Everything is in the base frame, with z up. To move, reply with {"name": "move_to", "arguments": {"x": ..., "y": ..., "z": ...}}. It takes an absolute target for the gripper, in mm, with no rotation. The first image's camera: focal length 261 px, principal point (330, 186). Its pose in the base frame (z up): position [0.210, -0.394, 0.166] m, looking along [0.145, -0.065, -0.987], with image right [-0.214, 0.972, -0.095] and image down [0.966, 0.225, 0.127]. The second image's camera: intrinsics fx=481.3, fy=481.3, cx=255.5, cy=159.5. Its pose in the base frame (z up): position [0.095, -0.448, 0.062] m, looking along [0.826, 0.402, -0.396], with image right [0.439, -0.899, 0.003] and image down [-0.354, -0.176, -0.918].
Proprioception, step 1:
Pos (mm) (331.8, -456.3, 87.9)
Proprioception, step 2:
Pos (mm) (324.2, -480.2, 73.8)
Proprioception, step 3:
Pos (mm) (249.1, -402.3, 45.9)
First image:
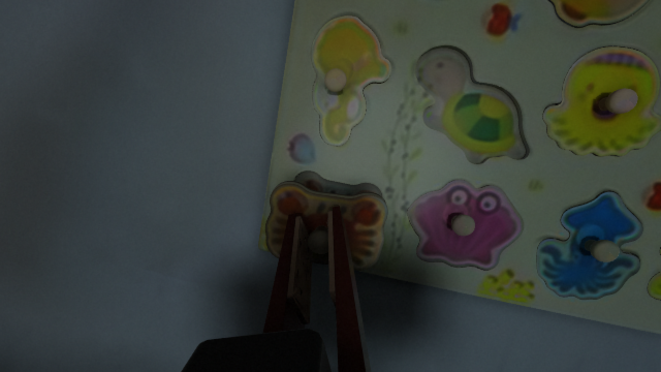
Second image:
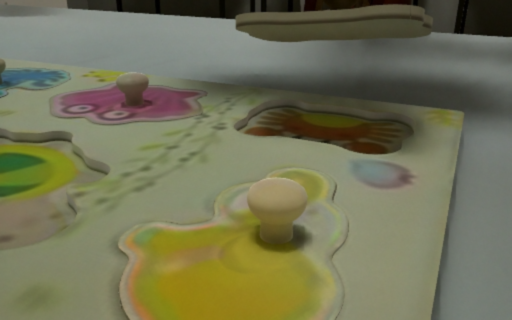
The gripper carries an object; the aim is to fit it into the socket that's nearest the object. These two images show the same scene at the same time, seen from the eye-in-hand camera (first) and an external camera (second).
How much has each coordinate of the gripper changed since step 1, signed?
(-82.7, 54.0, -42.0)
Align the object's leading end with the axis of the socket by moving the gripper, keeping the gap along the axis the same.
{"name": "move_to", "arguments": {"x": 248.7, "y": -401.4, "z": 45.9}}
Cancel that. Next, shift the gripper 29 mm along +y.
{"name": "move_to", "arguments": {"x": 249.1, "y": -373.3, "z": 45.9}}
